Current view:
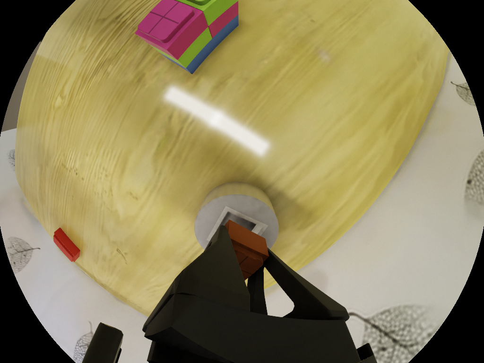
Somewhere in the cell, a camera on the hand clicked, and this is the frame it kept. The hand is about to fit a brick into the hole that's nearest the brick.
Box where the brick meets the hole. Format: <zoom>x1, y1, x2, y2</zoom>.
<zoom>190, 170, 290, 270</zoom>
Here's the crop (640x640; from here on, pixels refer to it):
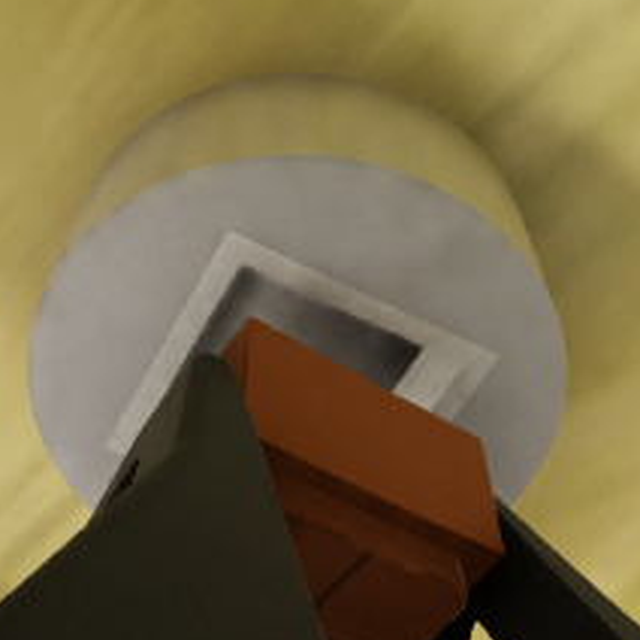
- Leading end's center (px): (292, 471)
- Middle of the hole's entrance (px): (296, 406)
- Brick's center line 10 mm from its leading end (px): (292, 530)
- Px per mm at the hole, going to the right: 7.5
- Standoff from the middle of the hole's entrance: 18.7 mm
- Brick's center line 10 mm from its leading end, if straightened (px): (291, 529)
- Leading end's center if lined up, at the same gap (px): (294, 499)
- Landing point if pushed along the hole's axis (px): (295, 379)
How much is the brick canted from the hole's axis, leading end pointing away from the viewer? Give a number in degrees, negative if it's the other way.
-1
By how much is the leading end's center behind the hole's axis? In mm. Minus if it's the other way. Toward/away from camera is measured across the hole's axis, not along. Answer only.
-4.4
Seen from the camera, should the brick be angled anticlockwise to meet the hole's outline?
Yes
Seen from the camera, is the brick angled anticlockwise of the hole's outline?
No
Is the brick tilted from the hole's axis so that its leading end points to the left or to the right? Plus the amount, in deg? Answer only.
Left, 1 degree
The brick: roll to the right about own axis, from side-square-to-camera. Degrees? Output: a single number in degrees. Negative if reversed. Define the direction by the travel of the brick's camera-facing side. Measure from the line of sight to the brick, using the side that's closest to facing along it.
+33
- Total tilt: 1 degree
